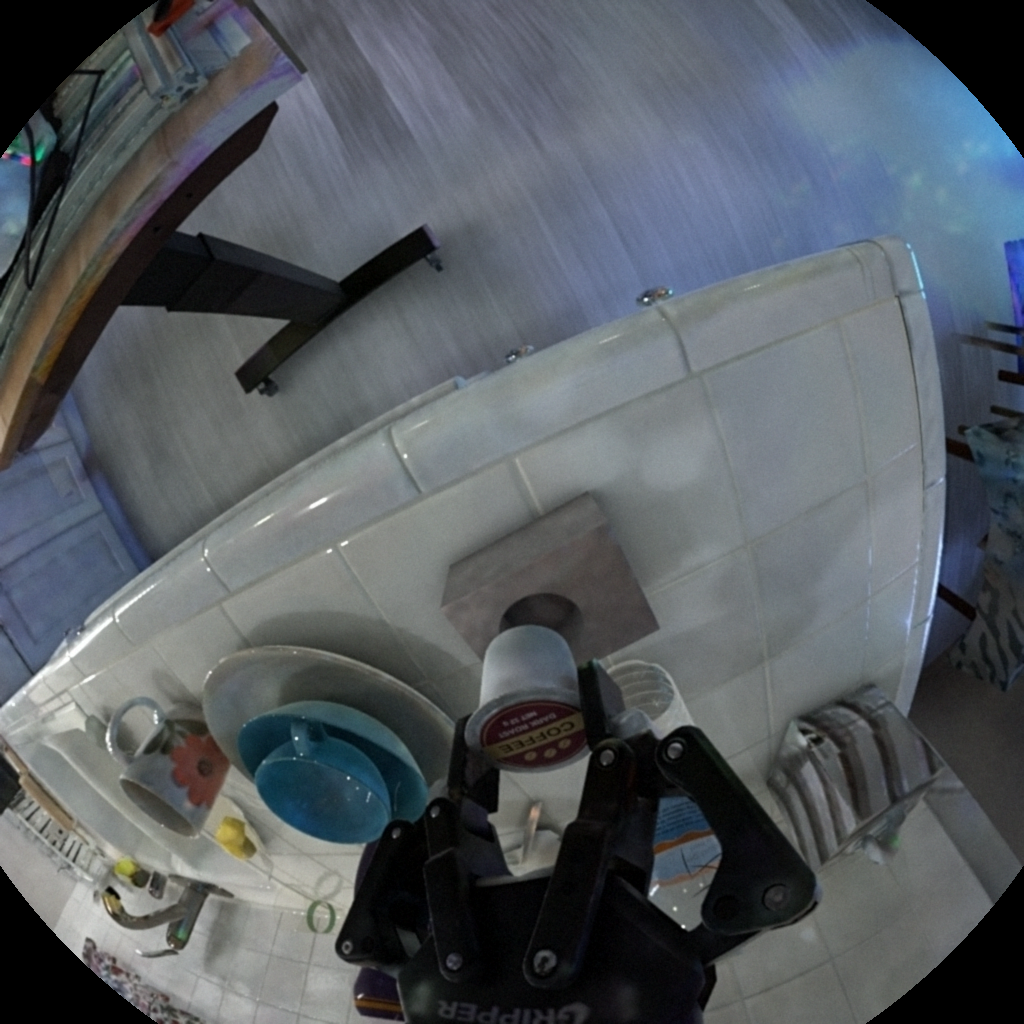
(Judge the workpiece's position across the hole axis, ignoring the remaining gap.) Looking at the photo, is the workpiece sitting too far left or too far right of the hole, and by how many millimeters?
Too far left, 8.2 mm

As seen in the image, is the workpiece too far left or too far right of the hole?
Too far left

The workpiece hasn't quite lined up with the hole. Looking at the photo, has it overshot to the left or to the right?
It has overshot to the left.

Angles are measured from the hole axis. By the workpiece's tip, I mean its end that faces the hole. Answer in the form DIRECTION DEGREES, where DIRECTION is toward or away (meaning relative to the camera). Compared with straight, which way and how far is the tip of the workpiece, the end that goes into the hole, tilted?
toward 2

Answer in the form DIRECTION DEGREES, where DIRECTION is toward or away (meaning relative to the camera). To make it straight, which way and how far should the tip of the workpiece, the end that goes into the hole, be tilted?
away 2

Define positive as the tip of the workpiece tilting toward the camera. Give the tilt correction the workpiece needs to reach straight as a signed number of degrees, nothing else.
-2
